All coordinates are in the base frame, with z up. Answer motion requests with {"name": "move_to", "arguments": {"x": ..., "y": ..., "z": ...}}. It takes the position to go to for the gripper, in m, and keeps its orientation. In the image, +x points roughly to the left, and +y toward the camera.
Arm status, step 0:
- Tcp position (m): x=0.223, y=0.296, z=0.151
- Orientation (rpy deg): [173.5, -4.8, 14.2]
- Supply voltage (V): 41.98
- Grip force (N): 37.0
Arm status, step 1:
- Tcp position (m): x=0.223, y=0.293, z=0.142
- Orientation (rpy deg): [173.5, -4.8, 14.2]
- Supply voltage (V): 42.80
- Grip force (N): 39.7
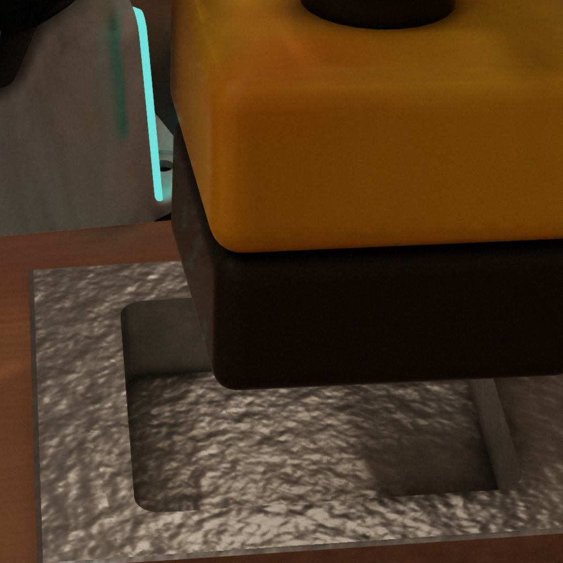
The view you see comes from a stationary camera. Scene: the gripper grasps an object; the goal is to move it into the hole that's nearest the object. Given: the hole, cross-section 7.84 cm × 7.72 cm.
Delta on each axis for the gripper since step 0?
x=0.000, y=-0.003, z=-0.009
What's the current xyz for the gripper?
x=0.223, y=0.293, z=0.142
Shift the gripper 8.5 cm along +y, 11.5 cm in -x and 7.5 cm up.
{"name": "move_to", "arguments": {"x": 0.108, "y": 0.378, "z": 0.217}}
